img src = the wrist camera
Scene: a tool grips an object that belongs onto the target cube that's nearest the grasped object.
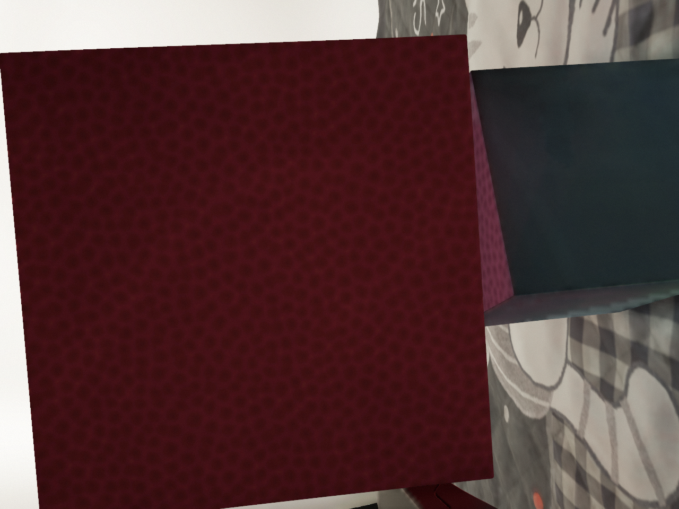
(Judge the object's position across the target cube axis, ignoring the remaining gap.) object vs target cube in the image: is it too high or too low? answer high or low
low

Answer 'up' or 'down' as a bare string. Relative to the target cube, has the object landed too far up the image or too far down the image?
down

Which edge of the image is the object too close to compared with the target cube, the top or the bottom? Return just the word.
bottom

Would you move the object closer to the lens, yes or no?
Yes

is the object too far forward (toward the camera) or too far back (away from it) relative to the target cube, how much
too far back, 12 mm
